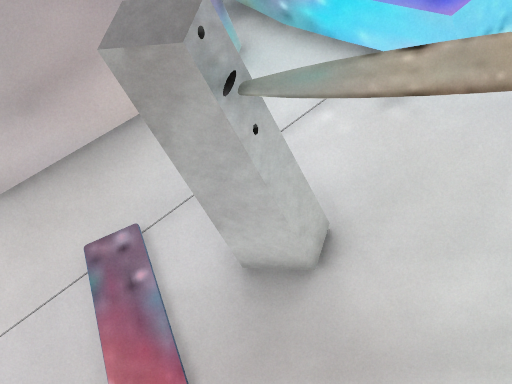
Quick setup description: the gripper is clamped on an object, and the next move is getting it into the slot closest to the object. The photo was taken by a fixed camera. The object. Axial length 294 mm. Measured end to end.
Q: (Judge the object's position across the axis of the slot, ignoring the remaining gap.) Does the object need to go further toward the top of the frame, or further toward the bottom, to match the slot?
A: Further toward the top
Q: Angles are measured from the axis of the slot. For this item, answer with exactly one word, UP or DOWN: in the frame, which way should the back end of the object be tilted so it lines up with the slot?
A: DOWN
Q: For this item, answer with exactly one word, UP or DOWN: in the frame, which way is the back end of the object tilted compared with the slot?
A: UP
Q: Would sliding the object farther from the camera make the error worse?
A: Yes
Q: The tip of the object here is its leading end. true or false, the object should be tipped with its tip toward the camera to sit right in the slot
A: false
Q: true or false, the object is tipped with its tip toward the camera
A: true
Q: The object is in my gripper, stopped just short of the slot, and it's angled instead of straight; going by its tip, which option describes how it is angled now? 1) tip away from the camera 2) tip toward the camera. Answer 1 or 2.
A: 2
